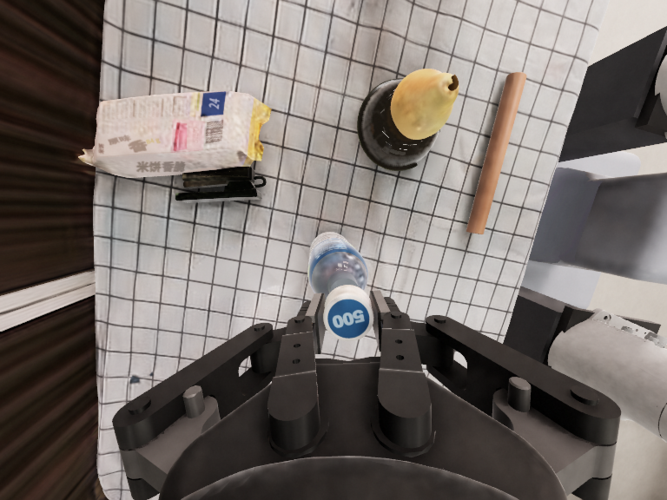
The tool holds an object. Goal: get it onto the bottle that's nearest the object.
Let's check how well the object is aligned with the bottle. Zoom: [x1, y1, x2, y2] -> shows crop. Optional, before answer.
[270, 250, 380, 360]
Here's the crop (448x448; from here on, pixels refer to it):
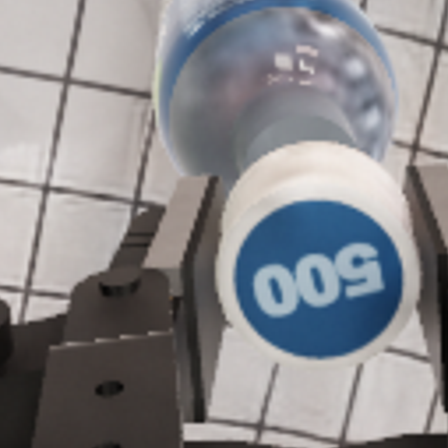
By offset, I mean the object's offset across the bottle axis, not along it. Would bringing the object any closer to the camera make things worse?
Yes
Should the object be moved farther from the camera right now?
Yes
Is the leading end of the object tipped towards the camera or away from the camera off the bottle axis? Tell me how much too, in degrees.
away, 4°
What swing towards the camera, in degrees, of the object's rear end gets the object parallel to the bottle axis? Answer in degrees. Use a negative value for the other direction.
-4
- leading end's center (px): (316, 233)
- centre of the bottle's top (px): (302, 172)
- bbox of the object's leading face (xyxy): [221, 141, 412, 322]
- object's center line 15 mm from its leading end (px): (318, 273)
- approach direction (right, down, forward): [-0.08, -0.18, 0.98]
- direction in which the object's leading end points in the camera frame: [0.05, -0.16, 0.99]
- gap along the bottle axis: 39.8 mm
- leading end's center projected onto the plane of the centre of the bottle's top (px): (288, 151)
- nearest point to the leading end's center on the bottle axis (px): (334, 259)
